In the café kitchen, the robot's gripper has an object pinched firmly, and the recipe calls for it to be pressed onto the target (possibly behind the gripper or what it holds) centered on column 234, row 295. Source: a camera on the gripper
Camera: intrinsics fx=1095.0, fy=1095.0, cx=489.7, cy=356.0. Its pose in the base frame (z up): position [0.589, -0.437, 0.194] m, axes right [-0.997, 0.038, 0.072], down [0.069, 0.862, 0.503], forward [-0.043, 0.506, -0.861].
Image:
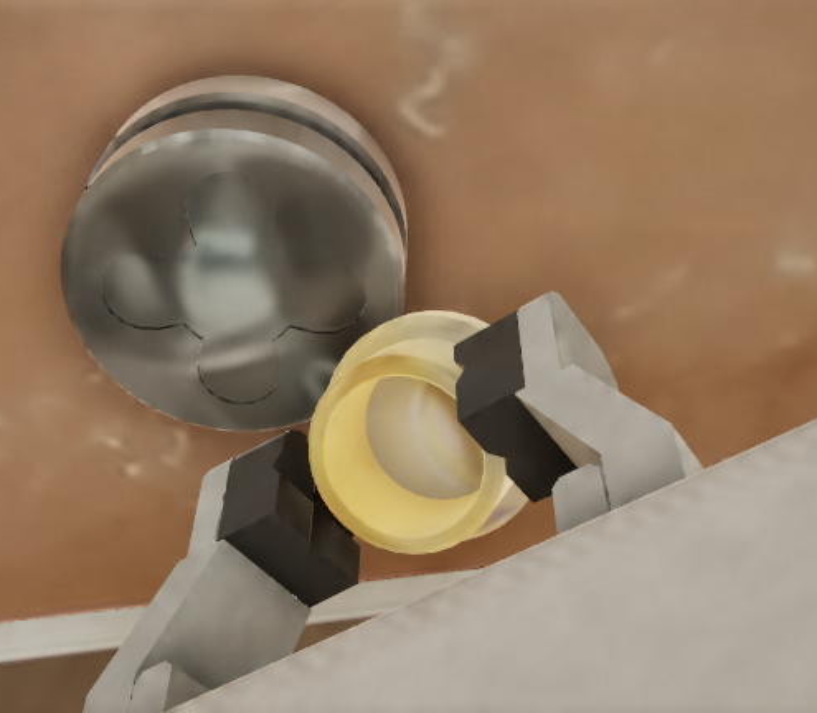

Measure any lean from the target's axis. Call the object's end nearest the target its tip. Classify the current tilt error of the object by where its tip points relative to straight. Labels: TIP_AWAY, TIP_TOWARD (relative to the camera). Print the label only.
TIP_AWAY
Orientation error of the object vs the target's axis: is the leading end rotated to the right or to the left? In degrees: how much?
right, 20.3 deg
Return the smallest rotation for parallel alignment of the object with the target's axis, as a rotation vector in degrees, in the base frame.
[-19, -17, 0]
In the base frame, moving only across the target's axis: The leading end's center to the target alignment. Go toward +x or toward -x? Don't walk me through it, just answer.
+x
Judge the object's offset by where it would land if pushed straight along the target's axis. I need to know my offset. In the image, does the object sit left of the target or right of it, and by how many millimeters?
Right of it, 31.6 mm
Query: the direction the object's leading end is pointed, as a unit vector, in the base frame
[-0.29, 0.33, -0.90]
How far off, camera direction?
12.0 mm too far from the camera.
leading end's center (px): [440, 423]
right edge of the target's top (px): [404, 312]
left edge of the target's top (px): [57, 277]
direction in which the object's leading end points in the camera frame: [0.24, -0.19, 0.95]
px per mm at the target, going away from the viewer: 6.1
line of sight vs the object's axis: 22.0 deg
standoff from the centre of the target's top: 11.1 mm
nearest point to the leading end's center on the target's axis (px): [224, 332]
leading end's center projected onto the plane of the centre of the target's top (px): [438, 384]
